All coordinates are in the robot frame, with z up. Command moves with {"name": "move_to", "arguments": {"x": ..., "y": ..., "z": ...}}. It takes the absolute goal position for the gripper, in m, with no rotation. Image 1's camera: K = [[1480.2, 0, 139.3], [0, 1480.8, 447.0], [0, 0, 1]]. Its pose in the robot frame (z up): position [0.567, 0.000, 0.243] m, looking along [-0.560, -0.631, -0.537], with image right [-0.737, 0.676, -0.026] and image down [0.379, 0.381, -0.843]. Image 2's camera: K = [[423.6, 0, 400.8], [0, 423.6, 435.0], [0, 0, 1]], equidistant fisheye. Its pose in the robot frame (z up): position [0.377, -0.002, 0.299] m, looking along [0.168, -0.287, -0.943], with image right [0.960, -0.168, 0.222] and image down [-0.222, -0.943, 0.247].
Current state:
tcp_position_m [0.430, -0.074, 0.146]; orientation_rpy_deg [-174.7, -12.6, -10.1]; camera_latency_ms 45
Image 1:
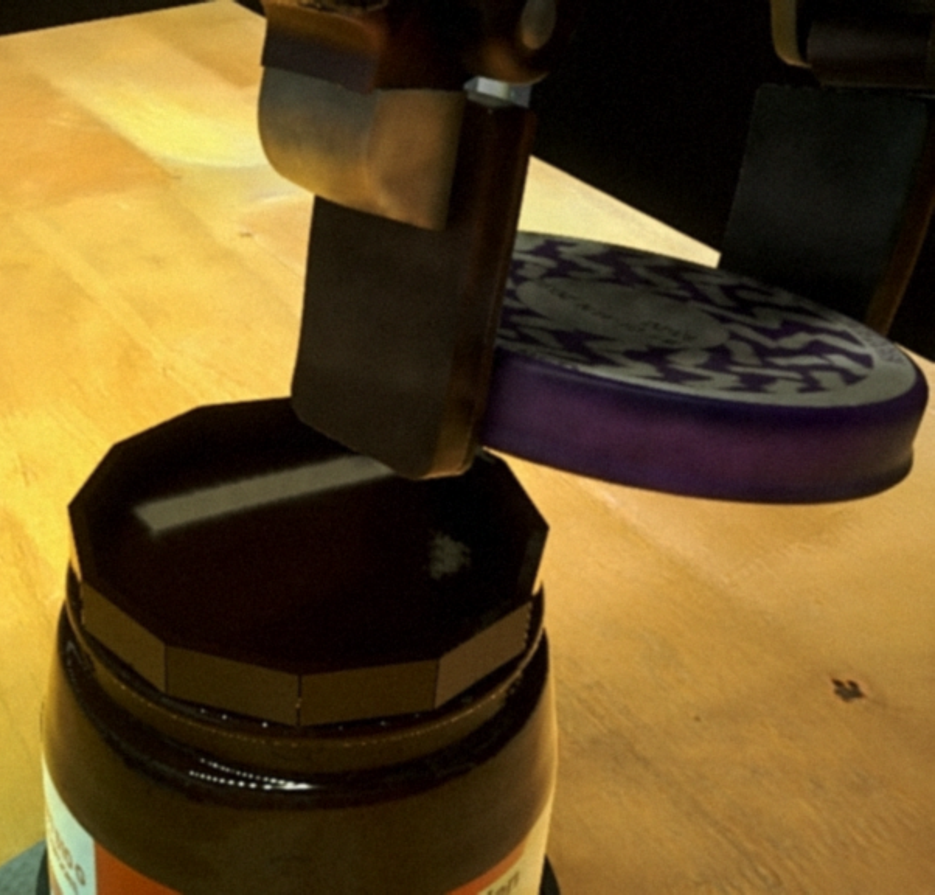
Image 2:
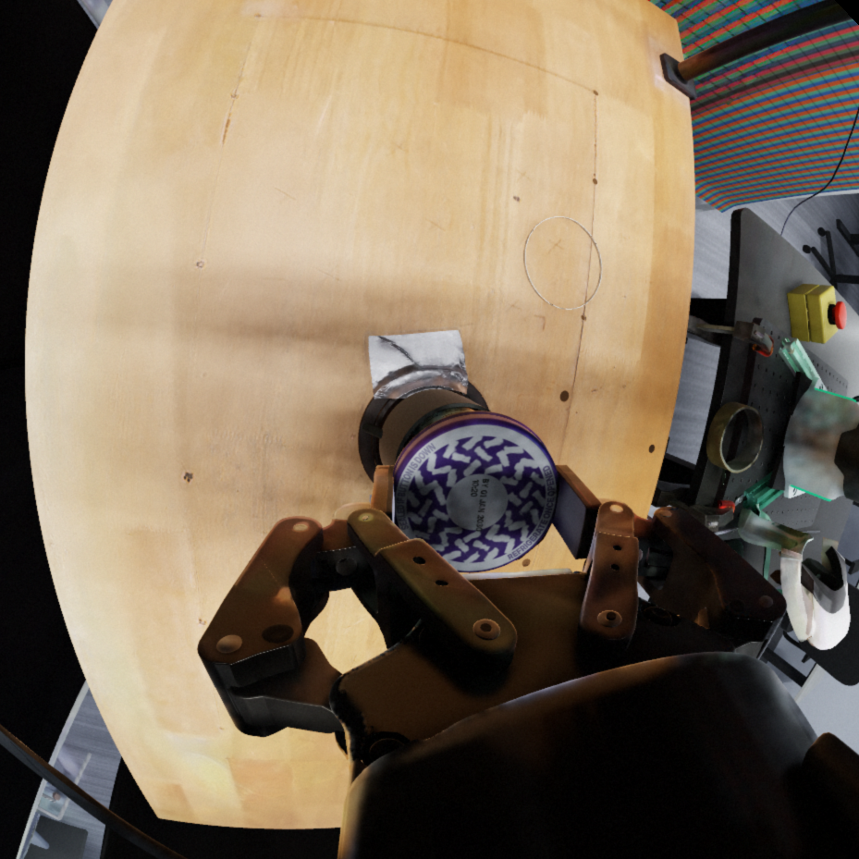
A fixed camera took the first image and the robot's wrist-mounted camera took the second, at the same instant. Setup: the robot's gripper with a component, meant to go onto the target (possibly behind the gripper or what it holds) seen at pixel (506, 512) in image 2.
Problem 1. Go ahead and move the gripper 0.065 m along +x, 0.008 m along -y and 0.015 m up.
{"name": "move_to", "arguments": {"x": 0.495, "y": -0.082, "z": 0.161}}
